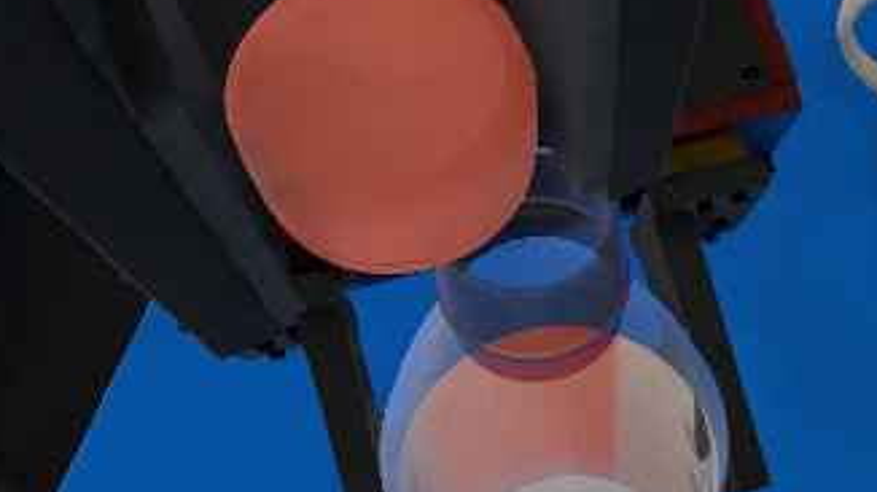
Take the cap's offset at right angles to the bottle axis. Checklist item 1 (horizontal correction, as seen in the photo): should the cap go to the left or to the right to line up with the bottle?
Right

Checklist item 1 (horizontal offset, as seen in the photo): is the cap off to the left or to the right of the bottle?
Left

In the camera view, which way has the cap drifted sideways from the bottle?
To the left

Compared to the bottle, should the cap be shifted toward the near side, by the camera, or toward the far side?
Toward the far side, 6.7 mm.

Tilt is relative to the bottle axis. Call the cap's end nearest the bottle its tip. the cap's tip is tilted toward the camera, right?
no

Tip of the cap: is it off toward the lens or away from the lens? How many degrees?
Away from the lens, 10°

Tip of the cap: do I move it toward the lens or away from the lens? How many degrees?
Toward the lens, 10°
